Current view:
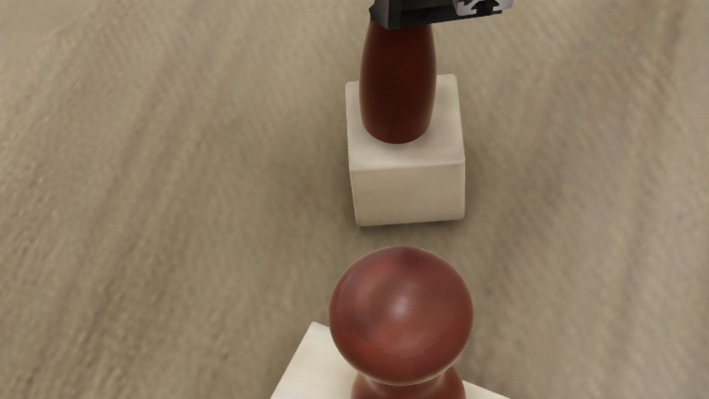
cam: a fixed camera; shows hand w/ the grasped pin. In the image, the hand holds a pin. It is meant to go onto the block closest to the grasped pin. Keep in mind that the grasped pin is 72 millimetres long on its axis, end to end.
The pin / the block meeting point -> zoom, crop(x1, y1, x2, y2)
crop(300, 0, 530, 230)
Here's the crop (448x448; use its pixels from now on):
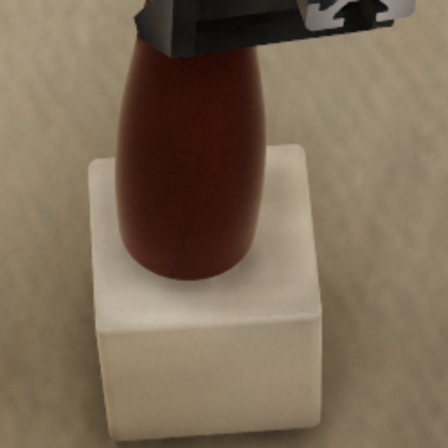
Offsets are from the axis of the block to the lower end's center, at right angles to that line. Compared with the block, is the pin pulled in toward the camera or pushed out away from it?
Pulled in
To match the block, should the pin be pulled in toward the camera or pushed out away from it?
Pushed out
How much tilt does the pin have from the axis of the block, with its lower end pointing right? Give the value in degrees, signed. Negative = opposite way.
-4
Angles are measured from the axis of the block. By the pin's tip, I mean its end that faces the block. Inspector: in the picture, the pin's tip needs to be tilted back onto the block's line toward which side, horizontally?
Right
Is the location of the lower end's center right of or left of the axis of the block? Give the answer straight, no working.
Left
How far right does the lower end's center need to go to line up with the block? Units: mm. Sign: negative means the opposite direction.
1.9
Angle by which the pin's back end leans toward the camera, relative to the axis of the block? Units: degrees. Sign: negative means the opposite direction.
-1
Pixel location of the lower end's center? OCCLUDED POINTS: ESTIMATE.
[186, 229]
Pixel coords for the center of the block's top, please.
[201, 231]
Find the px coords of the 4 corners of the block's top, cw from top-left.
[86, 154], [304, 138], [322, 311], [94, 328]
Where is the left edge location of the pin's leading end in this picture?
[118, 231]
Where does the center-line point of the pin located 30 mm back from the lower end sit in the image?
[194, 76]
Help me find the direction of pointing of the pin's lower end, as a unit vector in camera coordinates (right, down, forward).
[0.00, 0.57, 0.82]
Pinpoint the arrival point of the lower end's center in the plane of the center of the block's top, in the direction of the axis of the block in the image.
[187, 237]
